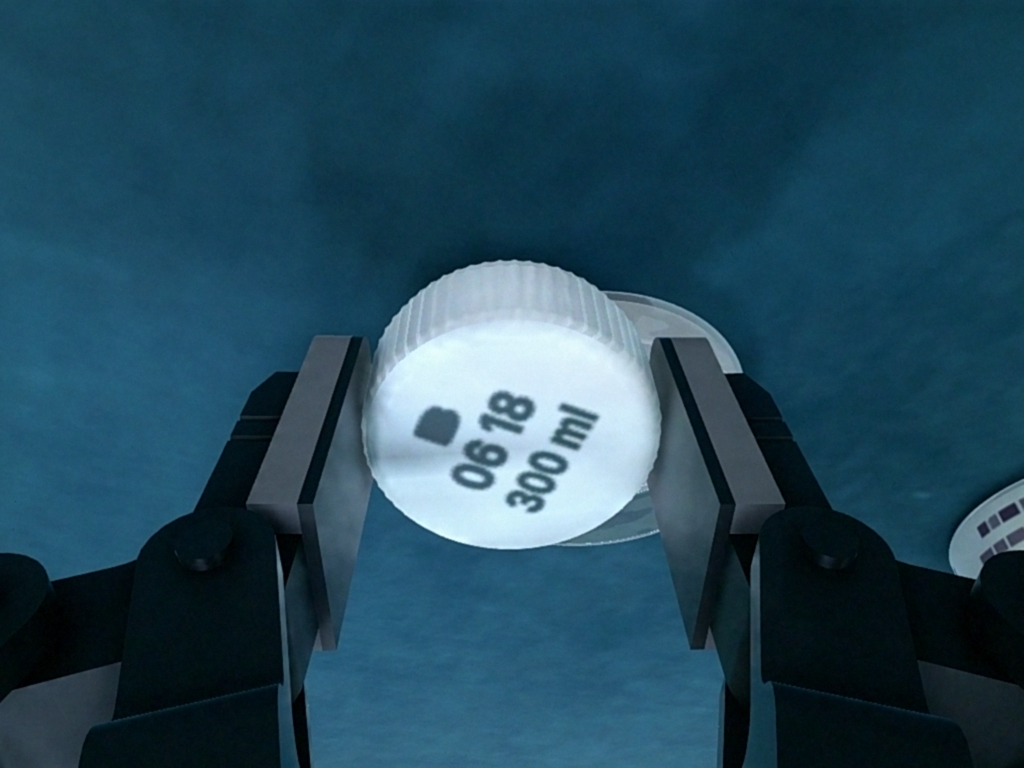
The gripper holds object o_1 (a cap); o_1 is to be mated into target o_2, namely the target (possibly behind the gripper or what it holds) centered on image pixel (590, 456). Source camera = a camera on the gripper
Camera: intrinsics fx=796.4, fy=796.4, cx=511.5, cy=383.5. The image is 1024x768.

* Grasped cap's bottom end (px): (510, 376)
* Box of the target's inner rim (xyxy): [430, 340, 752, 543]
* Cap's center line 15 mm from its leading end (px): (511, 437)
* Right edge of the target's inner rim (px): (751, 445)
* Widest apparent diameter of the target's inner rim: 323 px
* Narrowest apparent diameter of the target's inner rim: 200 px
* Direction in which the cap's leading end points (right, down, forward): [-0.01, -0.56, 0.83]
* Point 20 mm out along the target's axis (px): (600, 552)
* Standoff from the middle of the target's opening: 6 mm
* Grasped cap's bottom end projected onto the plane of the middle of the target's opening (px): (509, 347)
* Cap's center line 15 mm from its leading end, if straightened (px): (512, 453)
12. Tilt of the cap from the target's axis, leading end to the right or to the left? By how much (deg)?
Left, 1 degree
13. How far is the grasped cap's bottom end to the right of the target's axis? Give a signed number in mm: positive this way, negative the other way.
-12
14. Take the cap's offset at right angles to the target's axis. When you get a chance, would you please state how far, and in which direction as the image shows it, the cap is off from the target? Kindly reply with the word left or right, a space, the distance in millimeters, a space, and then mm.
left 12 mm
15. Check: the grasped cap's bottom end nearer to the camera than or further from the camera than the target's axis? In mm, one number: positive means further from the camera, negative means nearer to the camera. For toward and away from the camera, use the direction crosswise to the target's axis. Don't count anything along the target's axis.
-29
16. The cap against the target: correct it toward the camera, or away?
away
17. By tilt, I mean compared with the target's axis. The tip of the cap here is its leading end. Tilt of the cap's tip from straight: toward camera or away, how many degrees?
Away, 12°
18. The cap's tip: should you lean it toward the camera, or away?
toward
